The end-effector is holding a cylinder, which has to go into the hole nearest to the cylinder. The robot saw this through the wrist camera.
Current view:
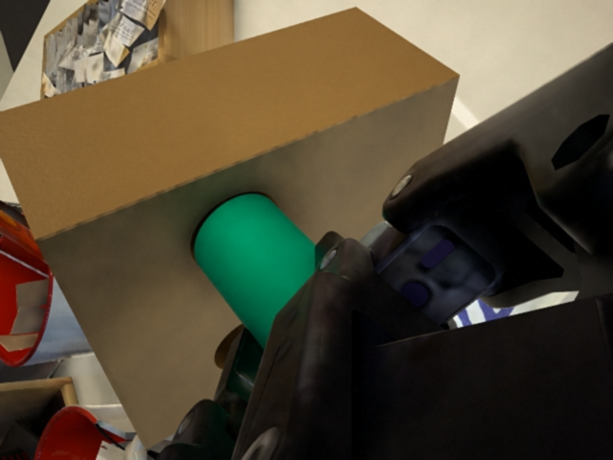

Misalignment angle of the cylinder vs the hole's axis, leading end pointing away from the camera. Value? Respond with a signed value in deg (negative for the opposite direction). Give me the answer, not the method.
2
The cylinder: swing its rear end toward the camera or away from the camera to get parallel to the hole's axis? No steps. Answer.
away
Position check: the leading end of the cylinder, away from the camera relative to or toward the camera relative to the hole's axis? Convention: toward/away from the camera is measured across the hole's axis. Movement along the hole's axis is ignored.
toward
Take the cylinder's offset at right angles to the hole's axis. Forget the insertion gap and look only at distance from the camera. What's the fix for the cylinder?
Move it away from the camera.
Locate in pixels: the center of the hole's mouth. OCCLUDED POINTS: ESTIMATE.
(236, 232)
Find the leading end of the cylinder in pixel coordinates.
(236, 234)
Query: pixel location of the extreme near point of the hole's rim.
(216, 205)
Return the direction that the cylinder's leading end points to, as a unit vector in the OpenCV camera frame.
[-0.59, -0.56, 0.58]
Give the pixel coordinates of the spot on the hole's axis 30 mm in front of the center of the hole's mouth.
(286, 298)
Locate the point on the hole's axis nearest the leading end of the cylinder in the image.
(240, 237)
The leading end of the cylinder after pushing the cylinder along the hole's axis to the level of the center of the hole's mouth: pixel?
(233, 229)
